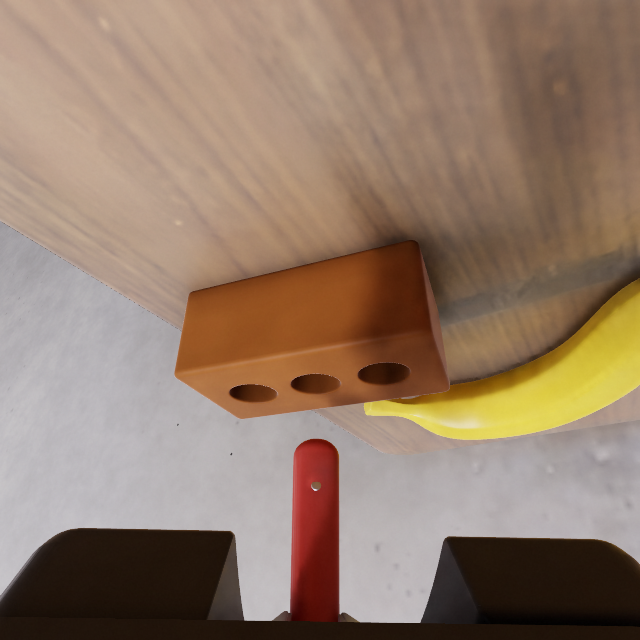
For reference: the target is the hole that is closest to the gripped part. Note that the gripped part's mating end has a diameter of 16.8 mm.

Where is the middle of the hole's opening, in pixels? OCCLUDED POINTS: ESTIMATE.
(315, 384)

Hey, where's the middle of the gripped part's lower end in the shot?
(316, 441)

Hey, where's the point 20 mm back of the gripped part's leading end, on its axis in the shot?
(315, 496)

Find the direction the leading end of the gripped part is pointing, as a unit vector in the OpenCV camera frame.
[0.01, -0.79, 0.61]

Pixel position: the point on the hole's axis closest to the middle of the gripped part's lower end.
(316, 441)

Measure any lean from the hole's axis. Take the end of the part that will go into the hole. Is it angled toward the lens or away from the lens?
Away from the lens

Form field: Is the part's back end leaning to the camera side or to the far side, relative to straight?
The back end leans 6° to the camera side.
